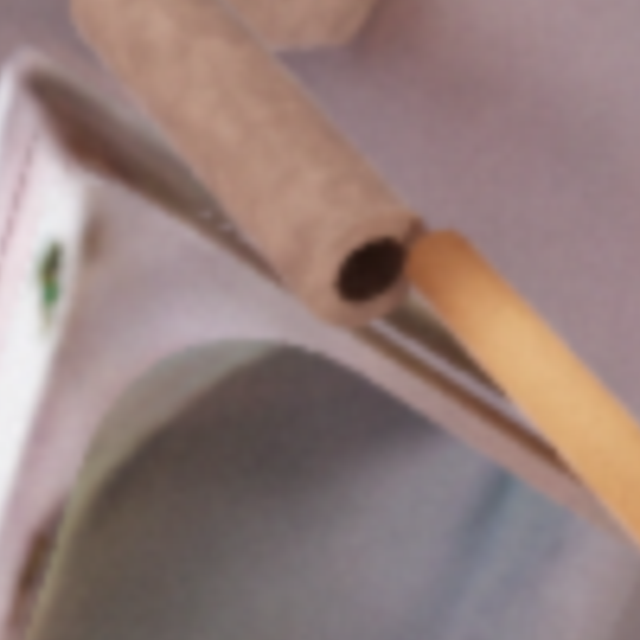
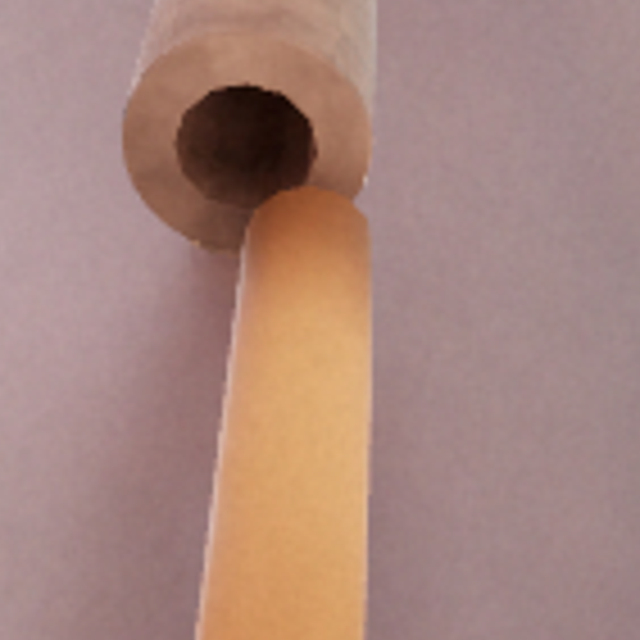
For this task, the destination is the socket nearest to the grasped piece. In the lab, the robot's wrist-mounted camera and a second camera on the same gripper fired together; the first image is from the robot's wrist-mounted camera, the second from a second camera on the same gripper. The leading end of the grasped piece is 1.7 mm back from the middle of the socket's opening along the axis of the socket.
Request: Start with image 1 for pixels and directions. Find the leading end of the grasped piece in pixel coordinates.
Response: x=429, y=252

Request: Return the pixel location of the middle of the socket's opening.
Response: x=370, y=271

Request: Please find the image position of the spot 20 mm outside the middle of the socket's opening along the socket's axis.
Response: x=487, y=406

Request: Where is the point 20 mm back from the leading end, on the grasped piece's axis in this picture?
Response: x=550, y=386

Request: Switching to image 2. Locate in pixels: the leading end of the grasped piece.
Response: x=309, y=231

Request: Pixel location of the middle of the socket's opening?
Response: x=245, y=147

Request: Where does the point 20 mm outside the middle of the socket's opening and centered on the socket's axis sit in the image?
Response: x=218, y=338

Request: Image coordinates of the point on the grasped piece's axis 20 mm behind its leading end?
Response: x=294, y=440

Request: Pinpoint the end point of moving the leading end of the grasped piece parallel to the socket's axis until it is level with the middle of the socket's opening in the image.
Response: x=310, y=217

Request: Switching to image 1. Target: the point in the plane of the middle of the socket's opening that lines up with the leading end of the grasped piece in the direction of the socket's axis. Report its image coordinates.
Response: x=420, y=241

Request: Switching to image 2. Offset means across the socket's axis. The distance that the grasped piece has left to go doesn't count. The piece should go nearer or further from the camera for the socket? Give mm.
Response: Nearer, 4 mm.

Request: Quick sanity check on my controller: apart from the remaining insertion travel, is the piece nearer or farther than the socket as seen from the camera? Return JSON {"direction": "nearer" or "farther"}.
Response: {"direction": "farther"}

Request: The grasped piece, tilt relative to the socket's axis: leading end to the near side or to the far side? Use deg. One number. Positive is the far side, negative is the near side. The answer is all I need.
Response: -1

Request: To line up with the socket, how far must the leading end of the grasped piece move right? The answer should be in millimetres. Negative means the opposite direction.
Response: -4

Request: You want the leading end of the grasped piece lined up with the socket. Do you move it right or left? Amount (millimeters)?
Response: 4 mm left

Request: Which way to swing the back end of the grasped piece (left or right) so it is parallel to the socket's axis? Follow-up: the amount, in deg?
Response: 0°

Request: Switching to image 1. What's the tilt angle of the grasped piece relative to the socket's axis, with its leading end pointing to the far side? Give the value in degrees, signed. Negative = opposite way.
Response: 0
